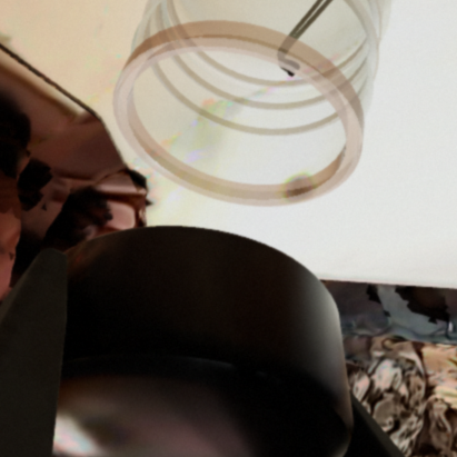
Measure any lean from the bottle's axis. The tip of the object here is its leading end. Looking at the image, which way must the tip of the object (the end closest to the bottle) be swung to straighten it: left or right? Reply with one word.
right
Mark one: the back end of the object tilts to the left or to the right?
right
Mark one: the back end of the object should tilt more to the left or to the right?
left
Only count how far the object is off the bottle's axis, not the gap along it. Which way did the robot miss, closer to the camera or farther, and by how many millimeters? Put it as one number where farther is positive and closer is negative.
+17 mm
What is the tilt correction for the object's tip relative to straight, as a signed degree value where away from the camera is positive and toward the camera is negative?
-13.9°
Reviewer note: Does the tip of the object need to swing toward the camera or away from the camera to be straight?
The tip needs to swing 13.9° toward the camera.
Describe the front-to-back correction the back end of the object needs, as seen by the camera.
Leaning away from the camera
